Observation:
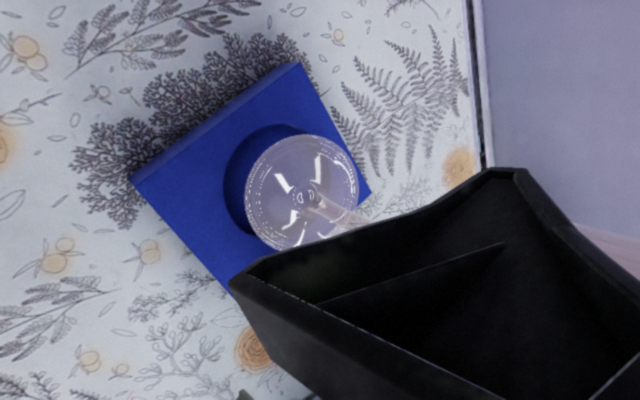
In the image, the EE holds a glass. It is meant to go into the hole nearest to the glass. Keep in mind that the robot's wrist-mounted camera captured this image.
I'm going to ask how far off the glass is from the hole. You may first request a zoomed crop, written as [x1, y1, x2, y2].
[170, 0, 470, 300]
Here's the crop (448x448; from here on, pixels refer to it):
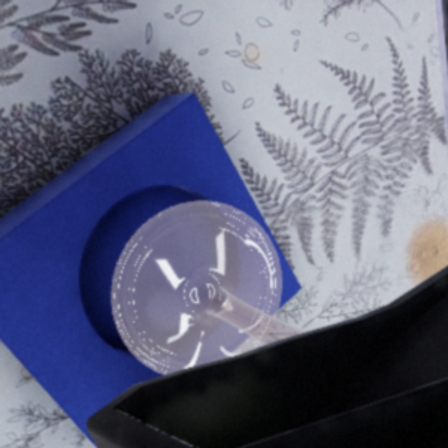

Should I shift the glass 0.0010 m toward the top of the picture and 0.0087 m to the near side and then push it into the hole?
No. Swing the glass's rear end 3 degrees toward the top of the picture and 8 degrees to the far side, pivoting on its leading end. Then make that move, and push it straight in.

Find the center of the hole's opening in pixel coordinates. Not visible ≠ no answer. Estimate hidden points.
[165, 274]

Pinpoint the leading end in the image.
[199, 291]

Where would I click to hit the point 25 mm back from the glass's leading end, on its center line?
[224, 306]

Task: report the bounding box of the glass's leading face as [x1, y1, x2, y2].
[110, 200, 279, 377]

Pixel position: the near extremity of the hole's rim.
[86, 243]

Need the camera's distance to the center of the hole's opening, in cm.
26.1 cm

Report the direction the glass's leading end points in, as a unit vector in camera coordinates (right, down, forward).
[-0.39, -0.22, 0.90]

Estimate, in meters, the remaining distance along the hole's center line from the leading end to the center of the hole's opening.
0.0146 m

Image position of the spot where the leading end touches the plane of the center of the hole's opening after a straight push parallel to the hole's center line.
[181, 284]

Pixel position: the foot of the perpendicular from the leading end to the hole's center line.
[182, 281]

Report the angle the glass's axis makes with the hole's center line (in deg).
8
